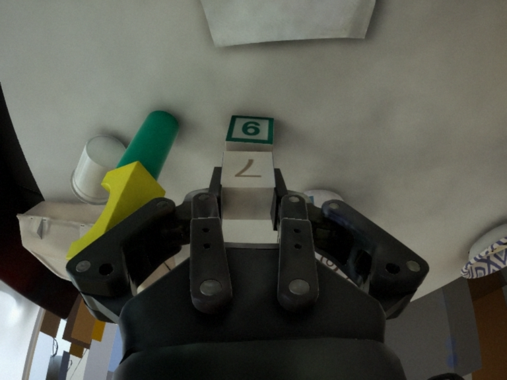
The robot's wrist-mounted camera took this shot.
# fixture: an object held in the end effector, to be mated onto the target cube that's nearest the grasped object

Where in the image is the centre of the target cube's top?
x=248, y=160

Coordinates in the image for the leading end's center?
x=247, y=168

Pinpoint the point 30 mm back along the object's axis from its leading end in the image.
x=247, y=205

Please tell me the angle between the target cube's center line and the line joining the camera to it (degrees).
43.1°

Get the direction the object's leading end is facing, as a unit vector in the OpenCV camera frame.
[-0.02, -0.74, 0.67]

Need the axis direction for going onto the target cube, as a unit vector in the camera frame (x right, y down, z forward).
[0.08, -0.76, 0.65]

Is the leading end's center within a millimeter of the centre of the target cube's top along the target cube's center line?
no

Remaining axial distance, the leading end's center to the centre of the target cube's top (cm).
0.57 cm

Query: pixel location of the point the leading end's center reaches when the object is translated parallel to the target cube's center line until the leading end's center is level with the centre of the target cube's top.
x=248, y=162

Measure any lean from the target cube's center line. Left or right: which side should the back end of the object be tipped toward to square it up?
Left

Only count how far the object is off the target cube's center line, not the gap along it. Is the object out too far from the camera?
Yes

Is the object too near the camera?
No
